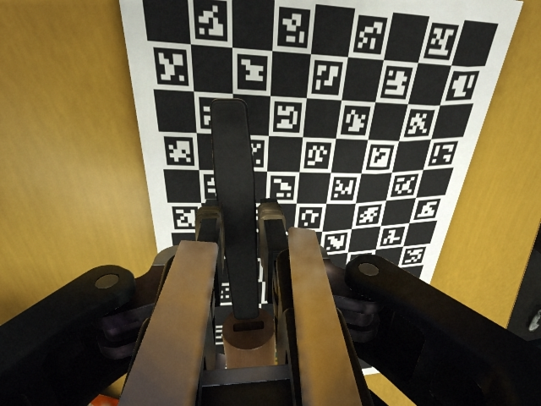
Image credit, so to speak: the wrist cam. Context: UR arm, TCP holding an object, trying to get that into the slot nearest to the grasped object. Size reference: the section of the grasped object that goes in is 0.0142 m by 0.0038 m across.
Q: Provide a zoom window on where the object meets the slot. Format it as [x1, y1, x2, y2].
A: [190, 230, 300, 340]
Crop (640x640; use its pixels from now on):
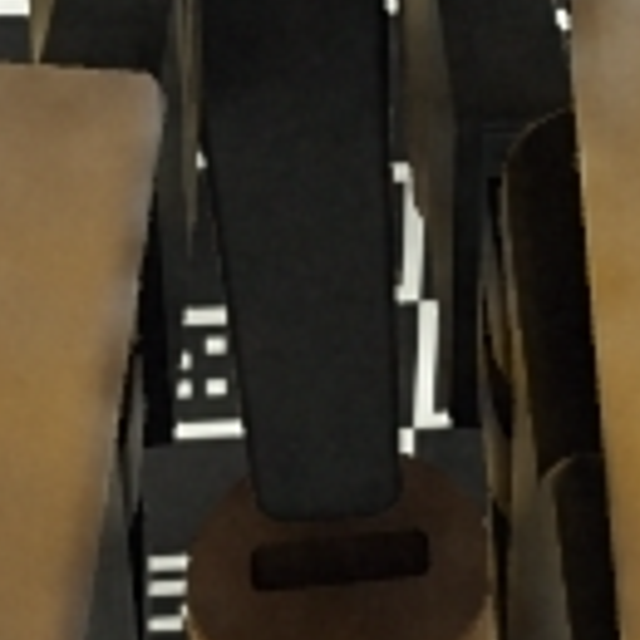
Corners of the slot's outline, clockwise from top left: [249, 545], [427, 527], [432, 575], [249, 593]
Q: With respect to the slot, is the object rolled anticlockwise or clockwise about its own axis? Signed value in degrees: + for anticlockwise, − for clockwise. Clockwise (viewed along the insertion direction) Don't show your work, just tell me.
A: 0
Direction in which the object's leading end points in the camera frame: [0.02, 0.89, 0.46]
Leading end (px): [331, 509]
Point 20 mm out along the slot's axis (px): [328, 385]
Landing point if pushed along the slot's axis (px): [333, 534]
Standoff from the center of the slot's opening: 3 mm
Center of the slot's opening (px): [340, 560]
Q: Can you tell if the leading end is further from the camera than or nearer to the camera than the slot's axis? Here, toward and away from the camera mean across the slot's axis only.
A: Further
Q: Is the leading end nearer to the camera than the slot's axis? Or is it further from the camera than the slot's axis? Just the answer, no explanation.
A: Further
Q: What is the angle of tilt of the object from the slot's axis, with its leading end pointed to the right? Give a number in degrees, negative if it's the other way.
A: 1
